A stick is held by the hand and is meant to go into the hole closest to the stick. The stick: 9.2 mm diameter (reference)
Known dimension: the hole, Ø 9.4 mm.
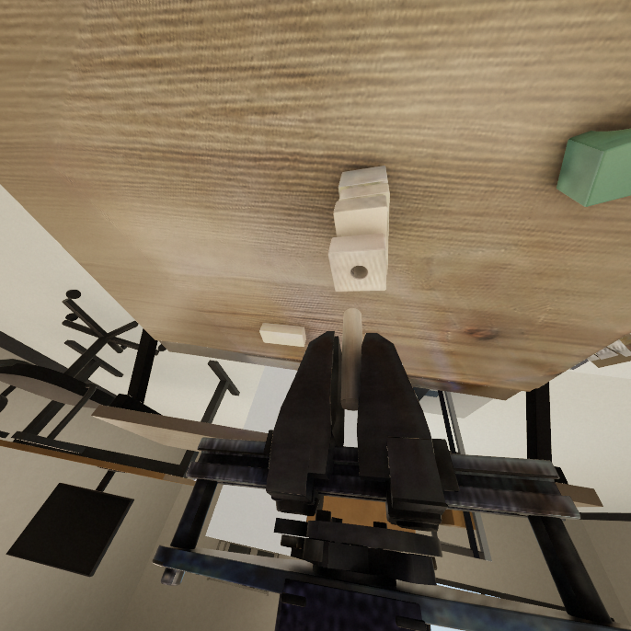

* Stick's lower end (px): [352, 314]
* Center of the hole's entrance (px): [359, 272]
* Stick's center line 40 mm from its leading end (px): [352, 385]
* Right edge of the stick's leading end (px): [361, 314]
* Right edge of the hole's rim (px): [367, 273]
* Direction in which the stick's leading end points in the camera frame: [0.11, -0.63, 0.77]
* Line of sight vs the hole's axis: 39°
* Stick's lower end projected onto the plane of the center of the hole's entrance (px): [354, 284]
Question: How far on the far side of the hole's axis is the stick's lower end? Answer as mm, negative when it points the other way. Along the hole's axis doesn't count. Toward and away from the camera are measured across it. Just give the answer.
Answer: 8.8
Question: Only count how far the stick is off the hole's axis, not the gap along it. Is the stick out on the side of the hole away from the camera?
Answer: Yes
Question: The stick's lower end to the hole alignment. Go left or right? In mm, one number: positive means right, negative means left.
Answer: 2.1
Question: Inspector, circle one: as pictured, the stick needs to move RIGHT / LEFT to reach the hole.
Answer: Right
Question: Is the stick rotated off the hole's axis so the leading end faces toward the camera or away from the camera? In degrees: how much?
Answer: Away, 7°
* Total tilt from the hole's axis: 8°
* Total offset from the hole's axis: 9.0 mm
